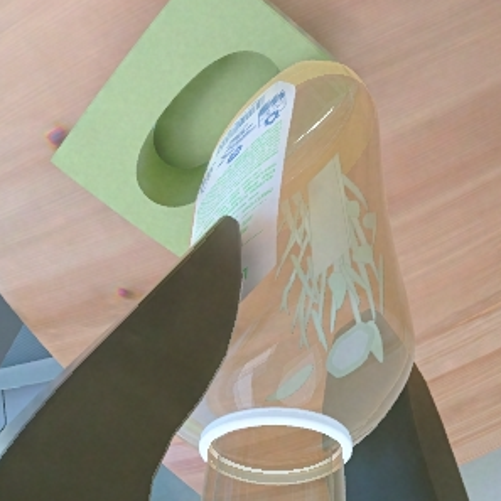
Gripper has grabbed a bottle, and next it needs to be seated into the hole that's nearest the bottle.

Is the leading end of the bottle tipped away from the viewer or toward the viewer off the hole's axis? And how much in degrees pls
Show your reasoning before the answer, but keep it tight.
Leading end at [281, 132]
50 mm back along its center line: [282, 202]
If it were straight, that would be at [292, 192]
The difference has a component of 10.7 px away from the viewer
At about 3.04 px/mm, that's 10.7 / 3.04 = 3.5 mm
Its tail end leans asin(3.5 / 50) = 4° that way, so its leading end points toward the viewer
Final answer: 4° toward
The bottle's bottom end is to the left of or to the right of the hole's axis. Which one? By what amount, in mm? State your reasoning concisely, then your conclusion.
Leading end at [281, 132], hole at [206, 134]
Gap along the axis ≈ 5.4 mm
Pushed straight in, it lands at [280, 127]
Its miss has a component of 73.5 px to the right
Scale that way ≈ 2.54 px/mm
Offset = 73.5 / 2.54 = 28.9 mm
Final answer: 28.9 mm right
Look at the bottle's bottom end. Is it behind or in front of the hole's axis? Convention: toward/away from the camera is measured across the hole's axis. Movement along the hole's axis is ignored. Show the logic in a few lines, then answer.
Leading end at [281, 132], hole at [206, 134]
Gap along the axis ≈ 5.4 mm
Pushed straight in, it lands at [280, 127]
Its miss has a component of 8.1 px toward the viewer
Scale that way ≈ 2.38 px/mm
Offset = 8.1 / 2.38 = 3.4 mm
Final answer: in front
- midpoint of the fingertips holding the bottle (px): [283, 300]
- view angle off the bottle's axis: 24°
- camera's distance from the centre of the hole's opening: 19.3 cm
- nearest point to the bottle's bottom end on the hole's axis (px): [205, 139]
